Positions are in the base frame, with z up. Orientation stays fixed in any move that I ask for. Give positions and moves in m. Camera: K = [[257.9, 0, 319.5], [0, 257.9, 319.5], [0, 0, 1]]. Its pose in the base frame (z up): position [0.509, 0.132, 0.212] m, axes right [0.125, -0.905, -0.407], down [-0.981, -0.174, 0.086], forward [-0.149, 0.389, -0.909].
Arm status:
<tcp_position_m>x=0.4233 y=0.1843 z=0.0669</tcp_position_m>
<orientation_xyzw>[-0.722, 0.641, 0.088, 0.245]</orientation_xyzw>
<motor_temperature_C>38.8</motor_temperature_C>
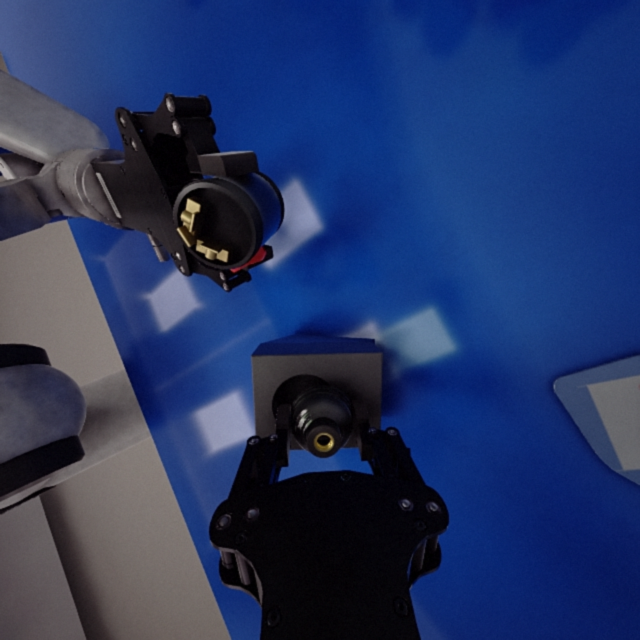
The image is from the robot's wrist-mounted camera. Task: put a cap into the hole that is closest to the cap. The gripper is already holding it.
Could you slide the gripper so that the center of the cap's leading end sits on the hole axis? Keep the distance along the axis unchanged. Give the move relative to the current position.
x=0.0029 y=0.0103 z=0.0051
